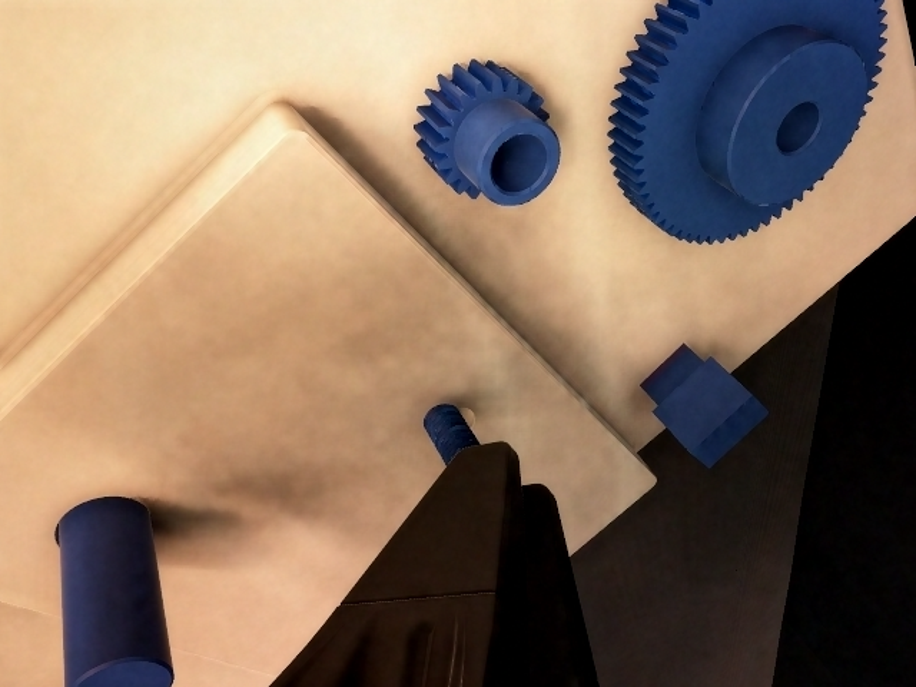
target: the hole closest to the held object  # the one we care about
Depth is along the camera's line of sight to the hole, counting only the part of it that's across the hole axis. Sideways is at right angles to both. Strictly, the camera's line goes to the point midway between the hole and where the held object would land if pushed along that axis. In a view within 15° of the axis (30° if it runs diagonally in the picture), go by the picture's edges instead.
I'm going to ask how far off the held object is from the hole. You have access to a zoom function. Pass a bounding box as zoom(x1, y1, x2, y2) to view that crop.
zoom(360, 330, 510, 480)
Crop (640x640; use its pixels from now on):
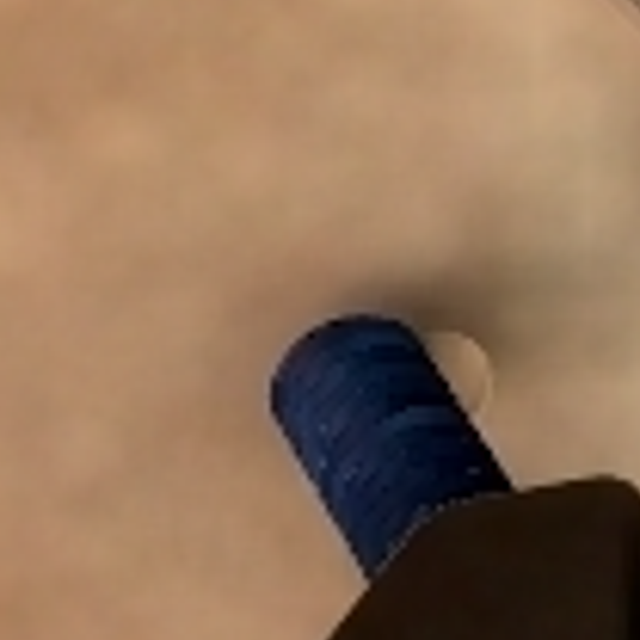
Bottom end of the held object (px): (345, 377)
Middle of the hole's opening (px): (409, 402)
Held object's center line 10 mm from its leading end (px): (417, 497)
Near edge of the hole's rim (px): (378, 351)
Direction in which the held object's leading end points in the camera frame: [-0.36, -0.49, 0.80]
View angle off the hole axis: 49°
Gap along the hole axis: 2 mm
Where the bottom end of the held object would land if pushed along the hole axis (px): (330, 352)

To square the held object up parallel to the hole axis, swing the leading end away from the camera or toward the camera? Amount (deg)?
7° toward

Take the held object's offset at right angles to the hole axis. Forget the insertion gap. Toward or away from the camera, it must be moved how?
Away from the camera

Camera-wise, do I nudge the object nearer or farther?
farther
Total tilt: 7°
